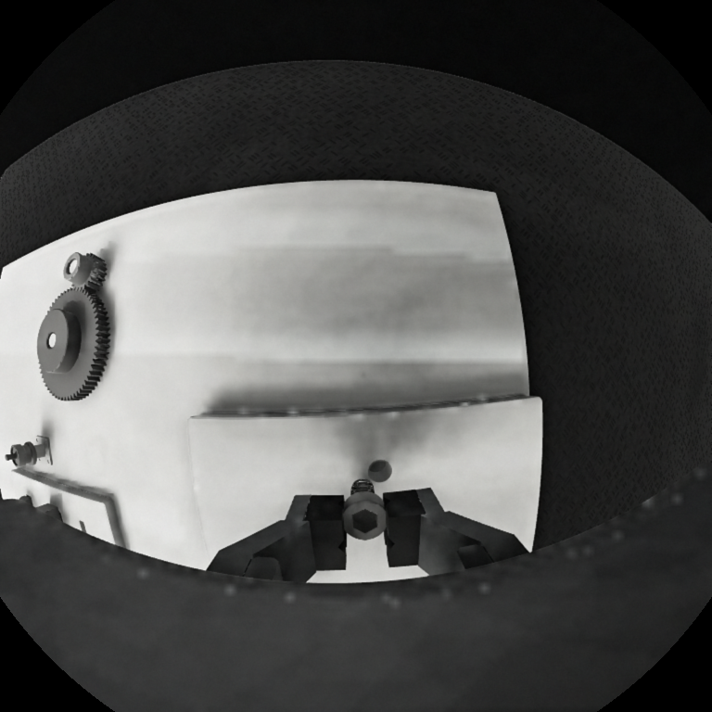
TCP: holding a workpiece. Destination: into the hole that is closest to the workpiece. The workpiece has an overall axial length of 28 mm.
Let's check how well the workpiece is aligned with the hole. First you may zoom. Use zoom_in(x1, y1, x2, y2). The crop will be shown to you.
zoom_in(300, 430, 400, 530)
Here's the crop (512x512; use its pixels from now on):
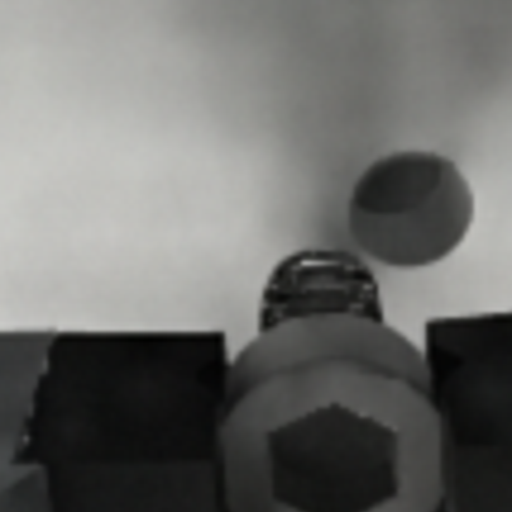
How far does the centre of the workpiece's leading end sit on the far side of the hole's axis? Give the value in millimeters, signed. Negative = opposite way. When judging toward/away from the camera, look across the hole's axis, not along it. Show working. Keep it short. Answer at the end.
Leading end at (319, 299), hole at (412, 209)
Gap along the axis ≈ 4.3 mm
Pushed straight in, it lands at (315, 279)
Its miss has a component of 34.2 px farther from the camera
Scale that way ≈ 12.47 px/mm
Offset = 34.2 / 12.47 = 2.7 mm
Answer: 2.7
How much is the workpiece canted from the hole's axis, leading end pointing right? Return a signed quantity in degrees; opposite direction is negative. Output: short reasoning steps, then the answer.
Leading end at (319, 299)
20 mm back along its center line: (328, 407)
If it were straight, that would be at (347, 409)
The difference has a component of 17.0 px left
At about 17.1 px/mm, that's 17.0 / 17.1 = 1.0 mm
Its tail end leans asin(1.0 / 20) = 3° that way, so its leading end points right
Answer: 3
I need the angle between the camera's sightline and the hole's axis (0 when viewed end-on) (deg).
18
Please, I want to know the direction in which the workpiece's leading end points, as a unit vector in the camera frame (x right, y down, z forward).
[-0.01, 0.11, 0.99]
